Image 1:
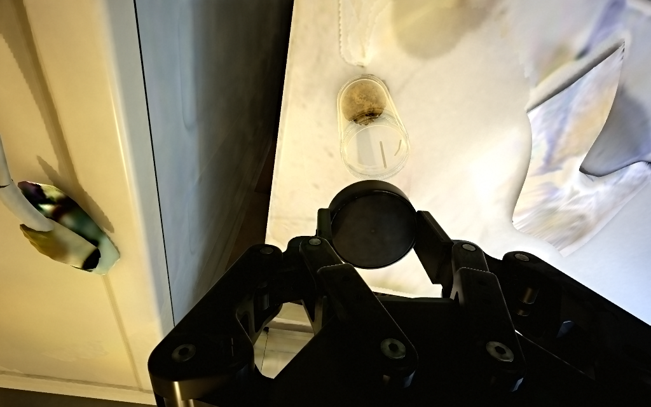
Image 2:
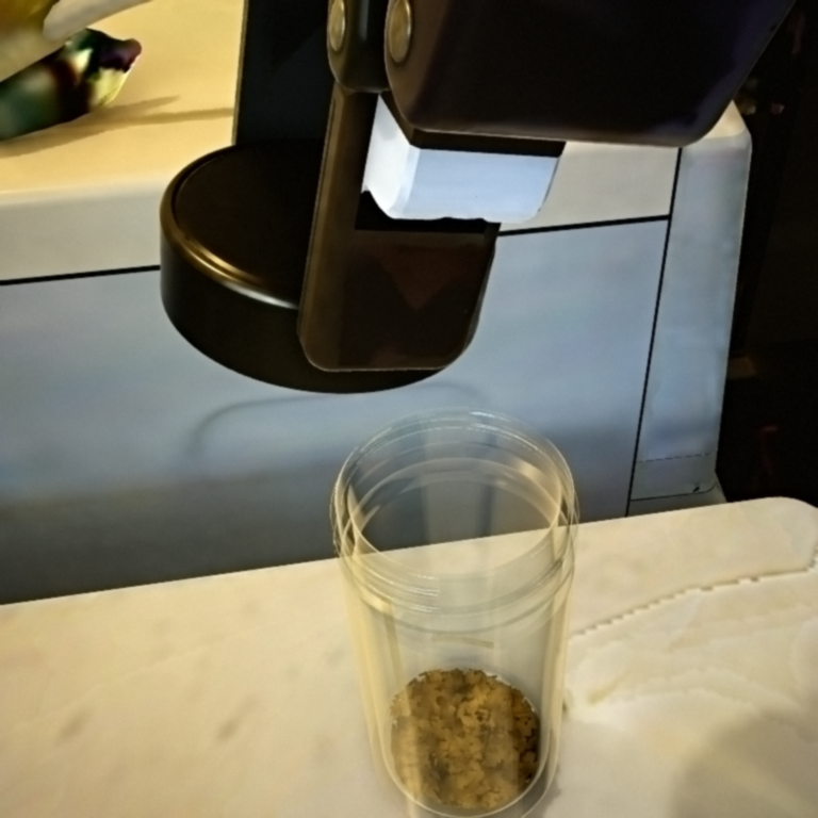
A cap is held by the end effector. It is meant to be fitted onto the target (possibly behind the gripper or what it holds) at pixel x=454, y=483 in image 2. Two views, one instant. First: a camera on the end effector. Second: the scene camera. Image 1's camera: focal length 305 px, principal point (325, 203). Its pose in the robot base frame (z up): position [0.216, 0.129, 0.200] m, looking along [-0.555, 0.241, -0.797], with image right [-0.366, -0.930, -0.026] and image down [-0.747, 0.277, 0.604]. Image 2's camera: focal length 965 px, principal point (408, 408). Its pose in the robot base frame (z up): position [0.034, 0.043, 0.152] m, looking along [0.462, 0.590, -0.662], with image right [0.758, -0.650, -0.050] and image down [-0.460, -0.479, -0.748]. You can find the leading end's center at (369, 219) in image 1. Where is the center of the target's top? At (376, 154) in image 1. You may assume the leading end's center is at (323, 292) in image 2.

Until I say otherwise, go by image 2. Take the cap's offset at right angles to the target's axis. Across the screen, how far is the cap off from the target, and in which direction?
20 mm to the left
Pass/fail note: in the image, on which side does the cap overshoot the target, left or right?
Left
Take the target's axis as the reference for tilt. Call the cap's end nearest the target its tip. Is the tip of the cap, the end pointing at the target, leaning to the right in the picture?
No
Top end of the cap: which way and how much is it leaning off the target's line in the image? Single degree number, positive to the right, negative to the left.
12°
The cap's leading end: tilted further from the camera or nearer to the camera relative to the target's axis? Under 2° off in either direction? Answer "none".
none
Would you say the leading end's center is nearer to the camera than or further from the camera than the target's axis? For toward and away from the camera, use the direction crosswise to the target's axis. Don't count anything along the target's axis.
further
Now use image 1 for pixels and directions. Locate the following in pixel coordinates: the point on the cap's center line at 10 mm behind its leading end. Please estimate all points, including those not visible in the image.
(371, 228)
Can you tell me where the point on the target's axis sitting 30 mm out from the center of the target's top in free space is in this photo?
(381, 179)
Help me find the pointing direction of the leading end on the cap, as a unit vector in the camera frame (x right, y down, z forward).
[-0.01, -0.43, 0.90]
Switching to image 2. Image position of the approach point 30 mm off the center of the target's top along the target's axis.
(450, 357)
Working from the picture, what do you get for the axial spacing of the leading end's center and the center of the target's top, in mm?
44 mm
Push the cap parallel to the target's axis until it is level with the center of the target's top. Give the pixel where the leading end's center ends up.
(348, 486)
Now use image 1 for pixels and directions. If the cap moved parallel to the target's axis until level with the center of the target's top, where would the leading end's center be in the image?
(363, 178)
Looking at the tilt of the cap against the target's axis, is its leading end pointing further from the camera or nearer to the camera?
further
